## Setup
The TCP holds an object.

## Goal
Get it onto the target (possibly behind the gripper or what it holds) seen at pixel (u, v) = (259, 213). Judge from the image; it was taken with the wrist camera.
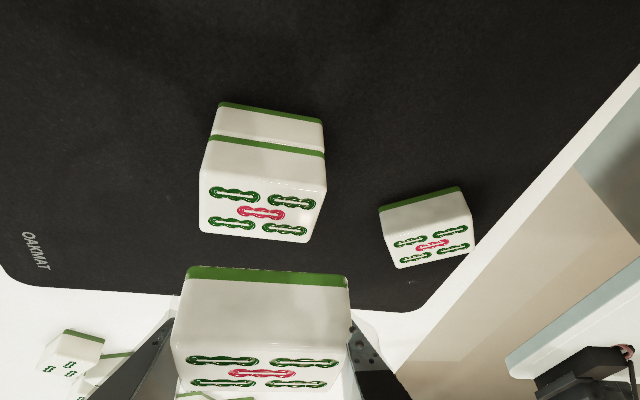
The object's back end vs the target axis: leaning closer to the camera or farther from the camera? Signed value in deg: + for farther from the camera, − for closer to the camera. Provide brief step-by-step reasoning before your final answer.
If it were straight, the object would be seen about 61° from end-on
It's seen about 61° from end-on
Its back end leans 61 - 61 = 0°
So: 0
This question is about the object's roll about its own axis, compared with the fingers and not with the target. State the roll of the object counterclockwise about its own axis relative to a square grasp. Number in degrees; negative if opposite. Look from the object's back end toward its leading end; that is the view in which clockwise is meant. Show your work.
Across its leading end, its midline runs from (191, 295) to (336, 302)
Square in the fingers, that would run from (192, 300) to (338, 297)
So it's rolled about 8° clockwise
So: -8
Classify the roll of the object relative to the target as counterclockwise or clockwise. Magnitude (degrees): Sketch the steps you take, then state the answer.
Across its leading end, its midline runs from (191, 295) to (336, 302)
Matched to the target, that would run from (190, 292) to (335, 305)
So it's rolled about 4° counterclockwise
So: 4° counterclockwise
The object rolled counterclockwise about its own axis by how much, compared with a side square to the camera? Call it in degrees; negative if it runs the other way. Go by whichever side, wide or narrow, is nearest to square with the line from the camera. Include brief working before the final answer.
Across its leading end, its midline runs from (191, 295) to (336, 302)
Square to the camera, that would run from (191, 296) to (337, 301)
So it's rolled about 2° clockwise
So: -2
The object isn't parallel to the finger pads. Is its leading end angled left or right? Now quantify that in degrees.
0°
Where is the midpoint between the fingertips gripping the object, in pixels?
(265, 329)
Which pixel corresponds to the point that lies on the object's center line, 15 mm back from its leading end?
(262, 347)
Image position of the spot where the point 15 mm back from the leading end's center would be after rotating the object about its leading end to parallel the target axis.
(263, 348)
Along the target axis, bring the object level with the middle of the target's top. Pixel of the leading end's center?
(271, 213)
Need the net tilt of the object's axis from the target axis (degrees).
1
